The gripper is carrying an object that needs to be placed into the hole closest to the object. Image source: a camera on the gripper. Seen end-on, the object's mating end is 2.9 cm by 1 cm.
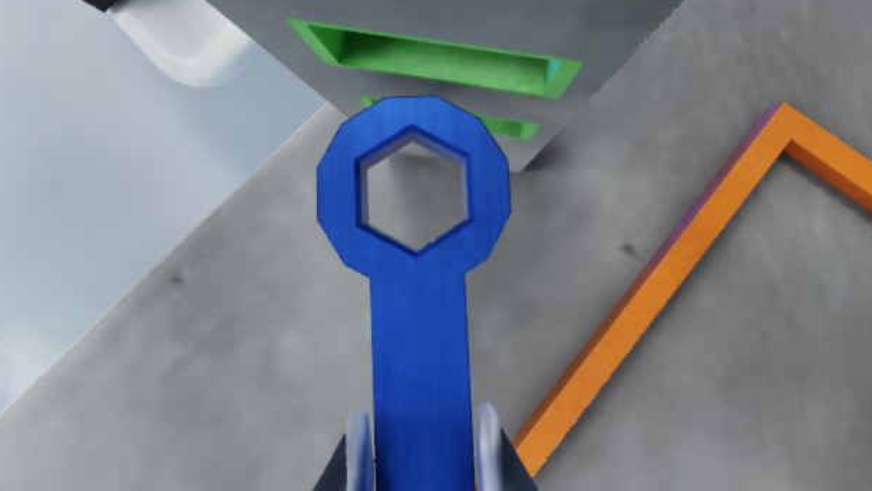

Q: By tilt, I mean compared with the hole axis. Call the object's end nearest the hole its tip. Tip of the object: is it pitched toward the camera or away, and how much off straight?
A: Away, 3°

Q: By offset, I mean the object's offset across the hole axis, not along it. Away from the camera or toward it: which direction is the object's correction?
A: Toward the camera.

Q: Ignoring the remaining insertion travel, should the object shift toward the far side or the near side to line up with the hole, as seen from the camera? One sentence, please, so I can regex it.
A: It should shift toward the near side.

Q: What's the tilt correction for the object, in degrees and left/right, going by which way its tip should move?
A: 13° right

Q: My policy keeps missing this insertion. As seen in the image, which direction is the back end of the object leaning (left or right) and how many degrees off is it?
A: Right, 13 degrees

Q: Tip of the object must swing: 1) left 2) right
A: 2

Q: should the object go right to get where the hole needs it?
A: yes

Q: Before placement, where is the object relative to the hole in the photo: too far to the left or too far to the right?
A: It's too far to the left.
